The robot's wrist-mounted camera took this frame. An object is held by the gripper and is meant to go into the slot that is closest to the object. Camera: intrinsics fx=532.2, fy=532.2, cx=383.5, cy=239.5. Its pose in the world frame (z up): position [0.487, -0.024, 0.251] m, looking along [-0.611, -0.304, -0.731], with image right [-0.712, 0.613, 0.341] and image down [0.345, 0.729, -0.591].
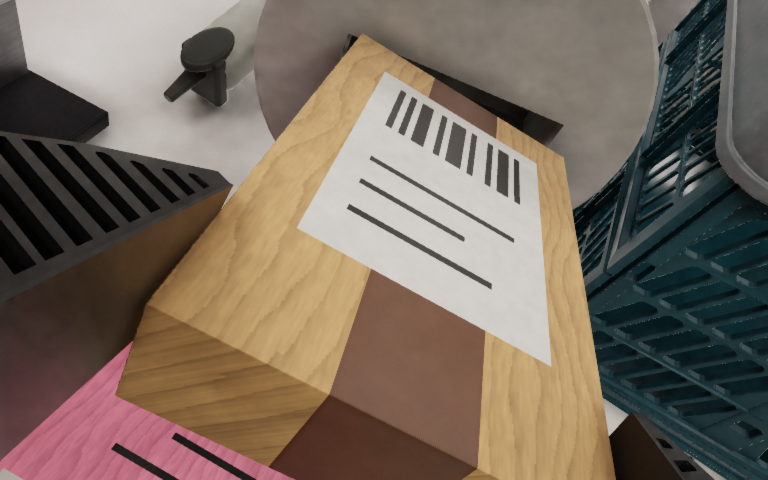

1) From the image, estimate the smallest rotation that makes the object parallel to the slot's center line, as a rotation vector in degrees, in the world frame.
[-6, 7, 6]

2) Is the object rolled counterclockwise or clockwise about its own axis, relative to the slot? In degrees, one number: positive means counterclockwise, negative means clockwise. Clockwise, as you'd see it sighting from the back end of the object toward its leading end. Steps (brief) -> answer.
Across its leading end, its midline runs from (345, 66) to (540, 184)
Matched to the slot, that would run from (340, 77) to (547, 174)
So it's rolled about 6° clockwise
So: -6

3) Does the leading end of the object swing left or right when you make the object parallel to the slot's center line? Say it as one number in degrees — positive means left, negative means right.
2

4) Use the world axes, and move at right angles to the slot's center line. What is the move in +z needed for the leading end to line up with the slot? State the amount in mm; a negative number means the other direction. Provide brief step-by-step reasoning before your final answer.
Move right ≈ -1.7 mm, along [-0.61, 0.73, 0.31]
Move away from the camera ≈ -1.0 mm, along [-0.20, 0.24, -0.95]
z: -1.7 × 0.31 + -1.0 × -0.95 = 0.4 mm
So: 0.4

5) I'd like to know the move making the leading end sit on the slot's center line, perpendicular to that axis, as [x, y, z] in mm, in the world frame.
[1.2, -1.5, 0.4]

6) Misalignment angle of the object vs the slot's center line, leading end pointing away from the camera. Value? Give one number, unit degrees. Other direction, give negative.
11

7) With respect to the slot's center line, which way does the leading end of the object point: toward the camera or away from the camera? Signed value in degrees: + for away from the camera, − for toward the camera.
11

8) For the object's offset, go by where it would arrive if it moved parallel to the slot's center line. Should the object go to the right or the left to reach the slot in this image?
The left

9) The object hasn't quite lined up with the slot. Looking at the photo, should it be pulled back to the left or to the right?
It should be pulled back to the left.

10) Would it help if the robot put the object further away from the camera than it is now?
No

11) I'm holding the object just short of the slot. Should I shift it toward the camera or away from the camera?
I should shift it toward the camera.

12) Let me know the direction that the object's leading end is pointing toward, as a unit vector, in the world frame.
[-0.82, -0.55, -0.17]
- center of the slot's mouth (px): (443, 110)
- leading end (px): (445, 127)
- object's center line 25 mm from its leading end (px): (438, 159)
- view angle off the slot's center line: 34°
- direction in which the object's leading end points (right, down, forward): [0.19, -0.58, 0.79]
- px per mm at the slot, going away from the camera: 2.3
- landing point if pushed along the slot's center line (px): (447, 113)
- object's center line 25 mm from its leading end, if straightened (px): (439, 171)
